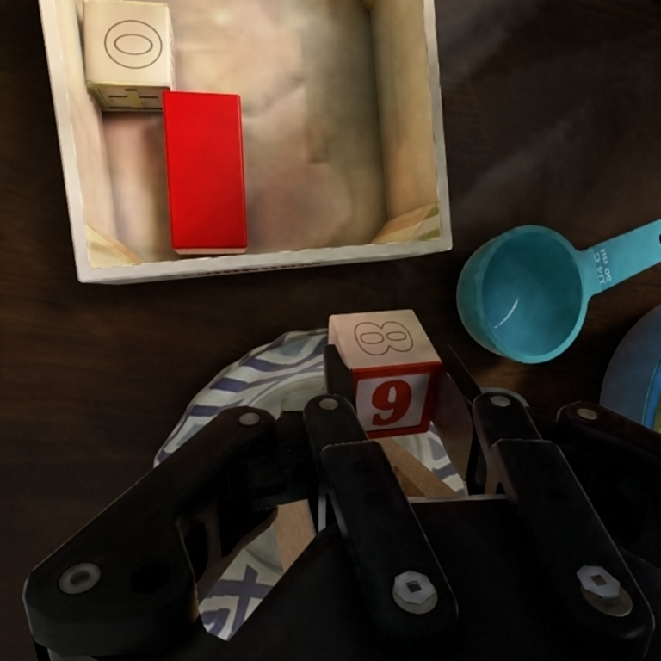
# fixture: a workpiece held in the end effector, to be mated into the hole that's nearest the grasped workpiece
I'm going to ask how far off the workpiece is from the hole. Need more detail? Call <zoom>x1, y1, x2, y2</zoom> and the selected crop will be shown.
<zoom>250, 270, 490, 510</zoom>
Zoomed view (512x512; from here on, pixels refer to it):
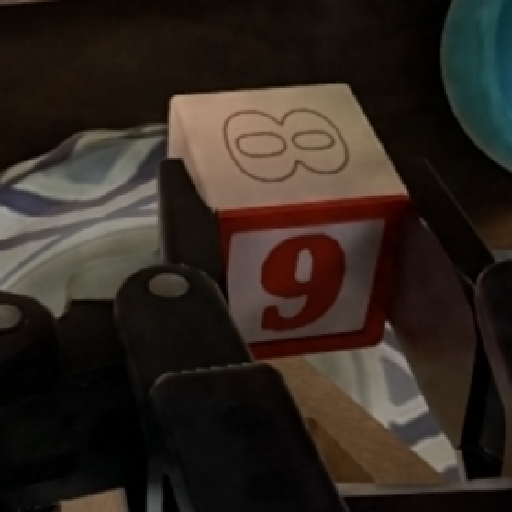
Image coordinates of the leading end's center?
[266, 289]
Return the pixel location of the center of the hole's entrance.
[255, 448]
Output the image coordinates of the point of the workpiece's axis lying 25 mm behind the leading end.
[282, 164]
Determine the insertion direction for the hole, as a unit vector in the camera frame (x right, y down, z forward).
[-0.07, 1.00, 0.06]
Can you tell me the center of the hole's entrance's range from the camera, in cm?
18.5 cm
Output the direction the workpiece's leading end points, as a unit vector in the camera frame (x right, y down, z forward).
[-0.04, 0.81, 0.58]
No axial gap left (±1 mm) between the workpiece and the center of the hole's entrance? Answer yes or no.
No
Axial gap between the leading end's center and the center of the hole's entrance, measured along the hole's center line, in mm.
26 mm
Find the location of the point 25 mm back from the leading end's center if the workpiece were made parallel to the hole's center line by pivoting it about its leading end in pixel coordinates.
[278, 132]
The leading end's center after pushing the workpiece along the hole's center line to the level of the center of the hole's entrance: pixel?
[254, 447]
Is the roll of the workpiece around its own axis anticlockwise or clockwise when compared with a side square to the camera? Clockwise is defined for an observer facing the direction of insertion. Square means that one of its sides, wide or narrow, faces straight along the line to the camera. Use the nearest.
Anticlockwise
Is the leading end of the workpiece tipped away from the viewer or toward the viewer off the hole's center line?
Away
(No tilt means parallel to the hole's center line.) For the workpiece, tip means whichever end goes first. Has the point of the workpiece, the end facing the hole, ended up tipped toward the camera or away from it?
Away from it
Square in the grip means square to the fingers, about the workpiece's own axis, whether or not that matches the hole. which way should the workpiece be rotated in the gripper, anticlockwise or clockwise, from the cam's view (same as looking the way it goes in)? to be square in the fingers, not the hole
clockwise
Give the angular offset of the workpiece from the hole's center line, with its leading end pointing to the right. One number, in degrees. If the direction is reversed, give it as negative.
-2
